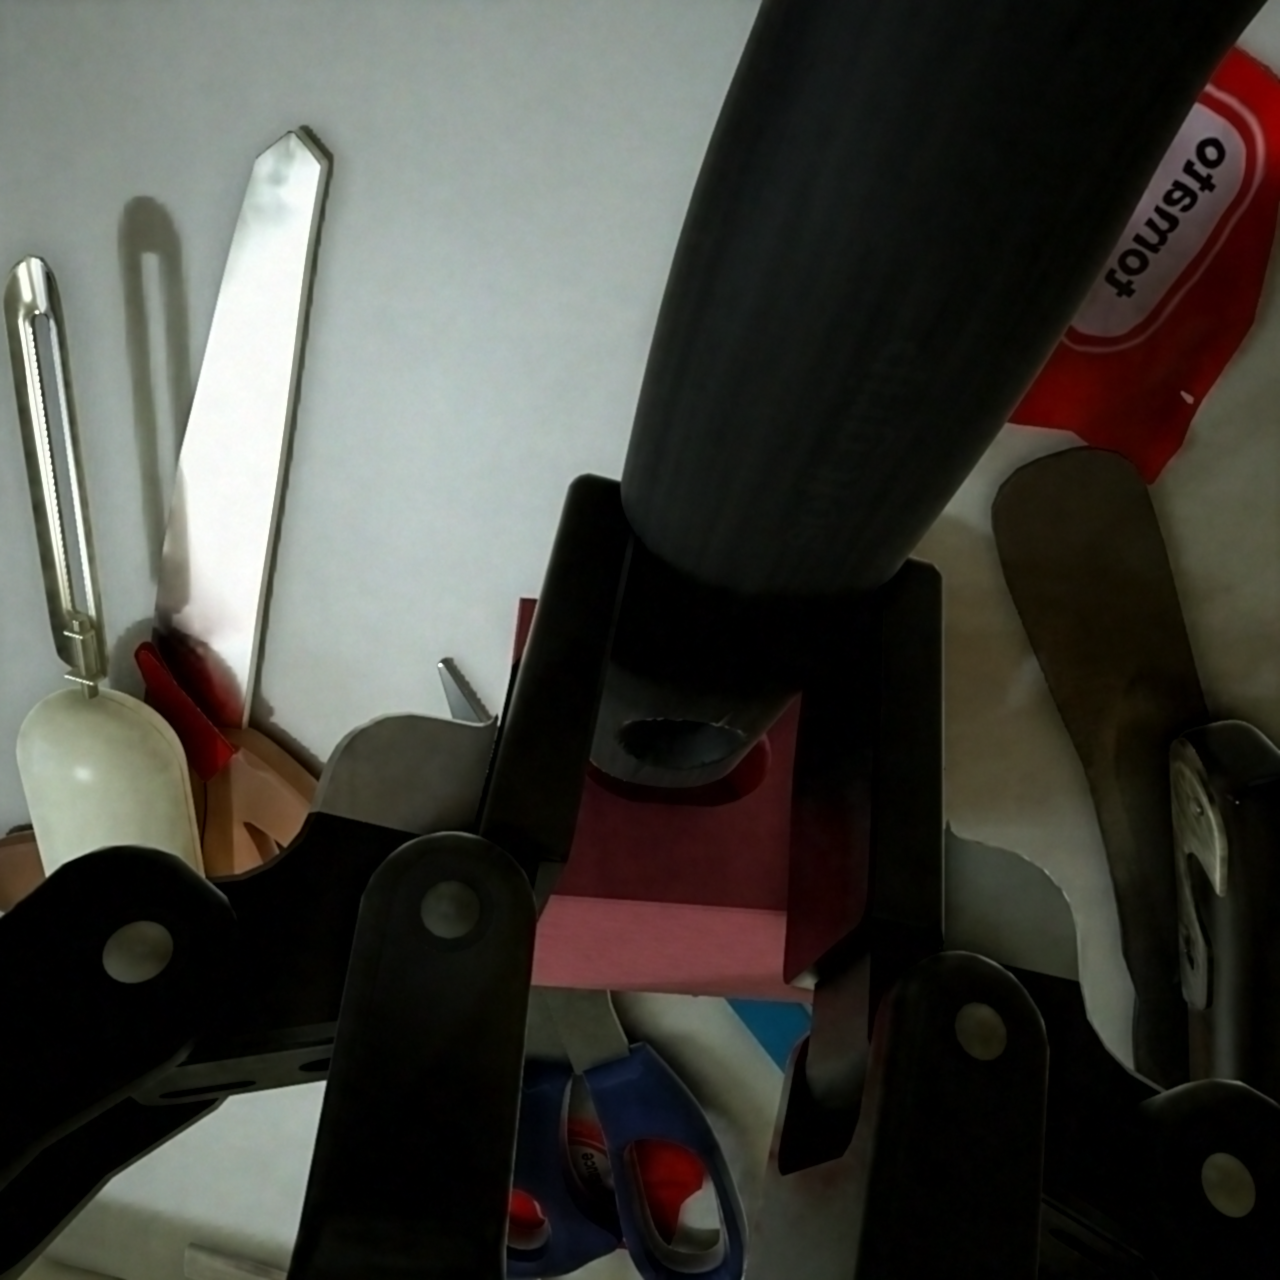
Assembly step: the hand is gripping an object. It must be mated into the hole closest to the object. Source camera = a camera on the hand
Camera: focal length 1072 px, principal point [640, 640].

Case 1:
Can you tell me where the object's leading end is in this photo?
[656, 753]
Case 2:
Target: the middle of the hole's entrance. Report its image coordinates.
[674, 748]
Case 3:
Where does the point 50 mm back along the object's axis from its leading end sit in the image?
[767, 505]
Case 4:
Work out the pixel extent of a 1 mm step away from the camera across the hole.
6.9
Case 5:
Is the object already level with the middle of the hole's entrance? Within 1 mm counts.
yes
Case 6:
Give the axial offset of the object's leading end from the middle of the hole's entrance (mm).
0.5 mm
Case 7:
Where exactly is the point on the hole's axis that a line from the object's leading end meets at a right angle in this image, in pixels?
[674, 746]
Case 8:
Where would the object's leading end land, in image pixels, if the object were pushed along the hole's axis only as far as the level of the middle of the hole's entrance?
[655, 755]
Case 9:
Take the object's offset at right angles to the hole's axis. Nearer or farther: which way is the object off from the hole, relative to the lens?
Nearer
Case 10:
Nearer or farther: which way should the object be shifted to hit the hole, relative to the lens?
Farther
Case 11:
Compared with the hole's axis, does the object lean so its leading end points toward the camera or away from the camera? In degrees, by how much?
toward, 3.6°
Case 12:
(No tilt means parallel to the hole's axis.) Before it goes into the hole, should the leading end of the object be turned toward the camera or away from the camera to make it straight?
away
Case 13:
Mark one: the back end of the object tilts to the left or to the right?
right
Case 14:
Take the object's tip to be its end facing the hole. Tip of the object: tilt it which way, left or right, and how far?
5.5° to the right
